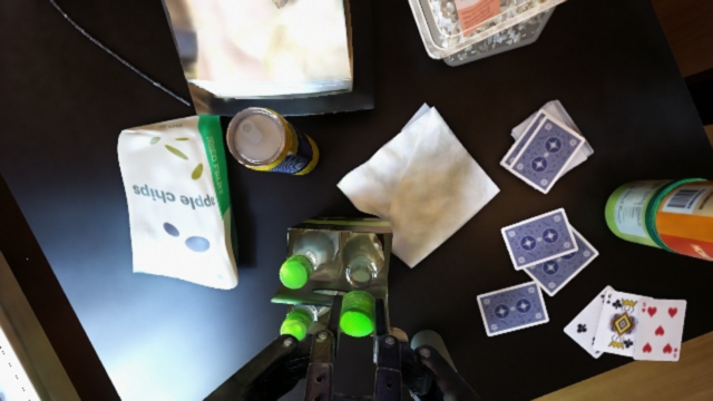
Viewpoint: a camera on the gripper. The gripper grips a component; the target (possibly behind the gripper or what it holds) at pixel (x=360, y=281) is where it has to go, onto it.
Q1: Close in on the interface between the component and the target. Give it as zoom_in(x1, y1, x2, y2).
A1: zoom_in(310, 240, 430, 360)
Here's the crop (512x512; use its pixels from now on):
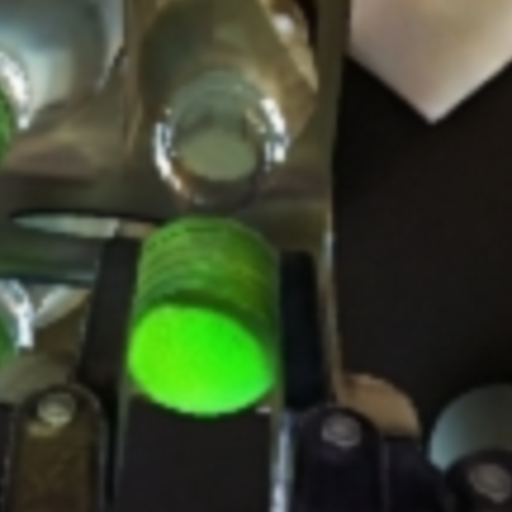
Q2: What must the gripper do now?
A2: Swing the component's rear end 2 degrees left and 15 degrees toward the camera, pivoting on its leading end. Shift the component 0.59 cm toward the camera. Then push it straight on.
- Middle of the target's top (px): [215, 177]
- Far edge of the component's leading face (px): [199, 336]
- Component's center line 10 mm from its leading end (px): [204, 320]
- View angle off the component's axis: 41 degrees
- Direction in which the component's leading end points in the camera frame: [0.04, -0.33, 0.94]
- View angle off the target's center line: 21 degrees
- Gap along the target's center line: 2.99 cm
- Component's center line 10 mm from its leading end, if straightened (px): [204, 305]
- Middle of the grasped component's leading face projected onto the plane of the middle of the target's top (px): [214, 206]
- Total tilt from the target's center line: 15 degrees
